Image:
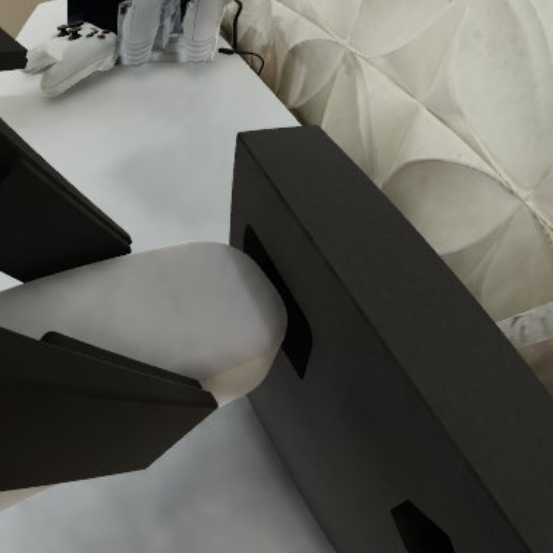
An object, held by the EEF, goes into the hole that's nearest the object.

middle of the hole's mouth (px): [271, 298]
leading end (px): [262, 300]
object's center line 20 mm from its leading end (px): [200, 319]
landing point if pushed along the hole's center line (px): [271, 297]

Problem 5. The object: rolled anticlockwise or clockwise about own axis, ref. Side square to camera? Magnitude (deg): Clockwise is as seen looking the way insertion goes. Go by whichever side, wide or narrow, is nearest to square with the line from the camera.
anticlockwise, 34.7 degrees

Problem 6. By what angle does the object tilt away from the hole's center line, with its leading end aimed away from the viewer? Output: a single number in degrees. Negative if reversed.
15.1

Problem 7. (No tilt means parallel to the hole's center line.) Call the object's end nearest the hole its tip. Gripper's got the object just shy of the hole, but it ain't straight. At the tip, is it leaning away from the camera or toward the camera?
Away
